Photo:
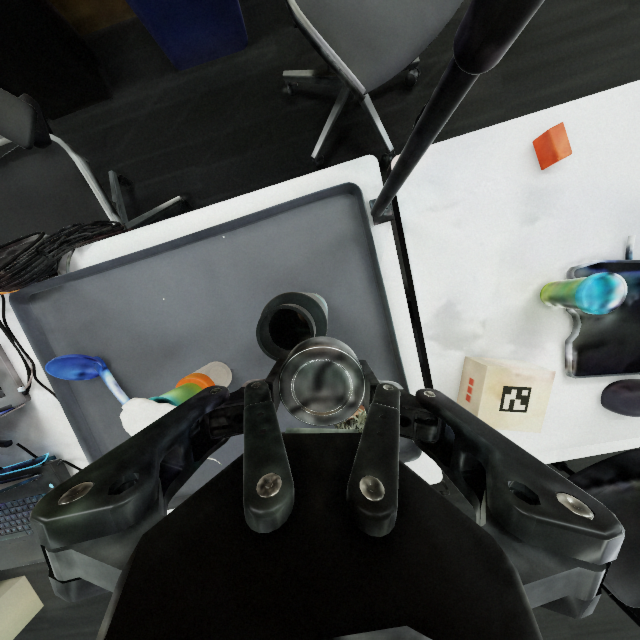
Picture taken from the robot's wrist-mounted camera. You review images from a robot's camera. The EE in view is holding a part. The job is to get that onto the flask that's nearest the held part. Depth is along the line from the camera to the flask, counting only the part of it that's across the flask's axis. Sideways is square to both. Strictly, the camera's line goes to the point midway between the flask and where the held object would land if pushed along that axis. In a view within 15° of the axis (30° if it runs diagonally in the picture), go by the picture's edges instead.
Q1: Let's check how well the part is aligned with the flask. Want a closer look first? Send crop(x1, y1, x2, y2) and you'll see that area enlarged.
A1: crop(190, 220, 440, 470)
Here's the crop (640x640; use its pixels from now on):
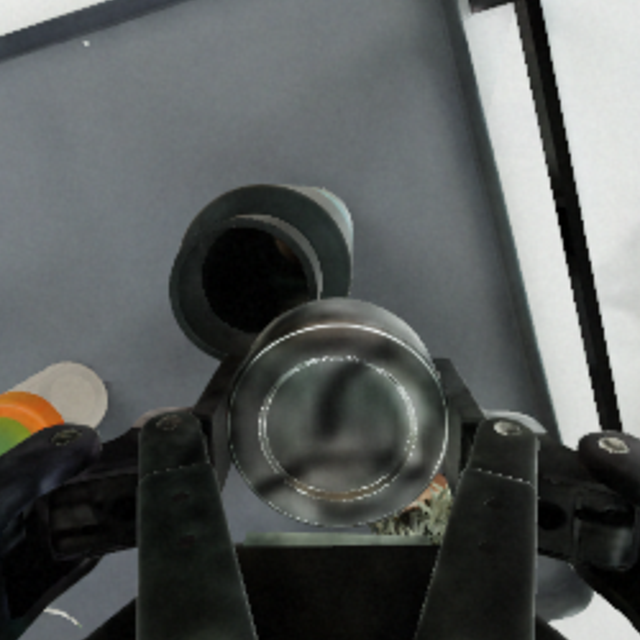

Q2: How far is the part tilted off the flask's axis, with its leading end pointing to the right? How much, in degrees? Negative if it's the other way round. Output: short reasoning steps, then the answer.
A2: Leading end at (337, 391)
20 mm back along its center line: (337, 427)
If it were straight, that would be at (335, 424)
The difference has a component of 2.9 px to the right
At about 3.97 px/mm, that's 2.9 / 3.97 = 0.7 mm
Its back end leans asin(0.7 / 20) = 2° that way, so its leading end points to the left
=> -2

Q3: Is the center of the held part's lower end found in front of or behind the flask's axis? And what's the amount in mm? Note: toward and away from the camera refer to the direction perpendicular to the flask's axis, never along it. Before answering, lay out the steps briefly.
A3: Leading end at (337, 391), flask at (242, 293)
Gap along the axis ≈ 17.0 mm
Pushed straight on, it lands at (339, 369)
Its miss has a component of 32.1 px away from the viewer
Scale that way ≈ 2.96 px/mm
Offset = 32.1 / 2.96 = 10.8 mm
=> behind, 10.8 mm
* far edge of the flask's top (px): (215, 359)
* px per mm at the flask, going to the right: 3.1
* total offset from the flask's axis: 40.2 mm
